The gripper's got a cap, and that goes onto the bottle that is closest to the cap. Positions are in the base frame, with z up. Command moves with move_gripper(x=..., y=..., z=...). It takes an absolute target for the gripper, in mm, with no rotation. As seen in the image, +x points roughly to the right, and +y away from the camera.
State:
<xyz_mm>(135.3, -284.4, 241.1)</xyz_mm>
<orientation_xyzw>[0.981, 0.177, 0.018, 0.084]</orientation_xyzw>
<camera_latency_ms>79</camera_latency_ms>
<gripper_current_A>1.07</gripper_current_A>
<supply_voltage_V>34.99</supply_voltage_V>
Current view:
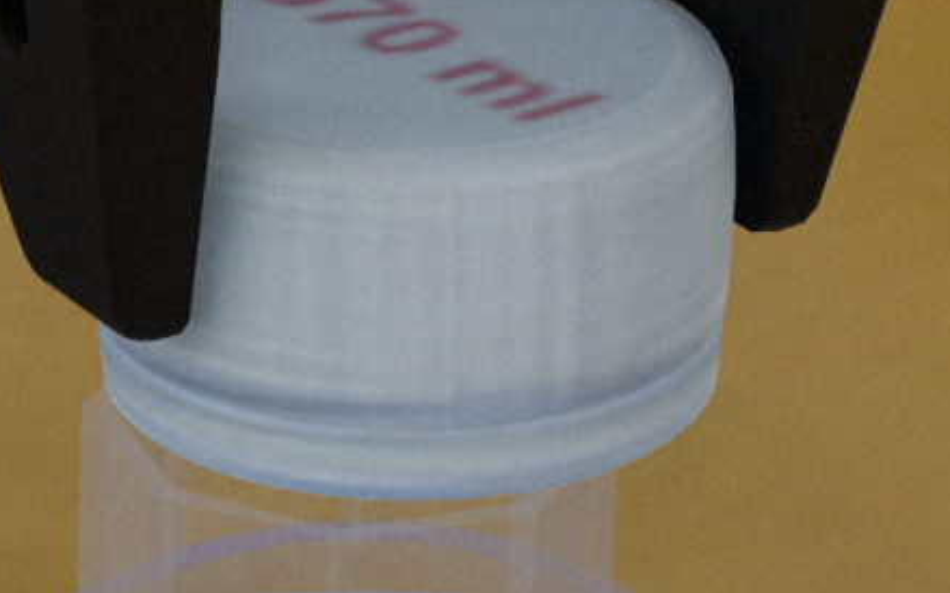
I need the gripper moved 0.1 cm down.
move_gripper(x=135.3, y=-284.4, z=240.1)
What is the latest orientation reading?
[0.981, 0.177, 0.018, 0.084]
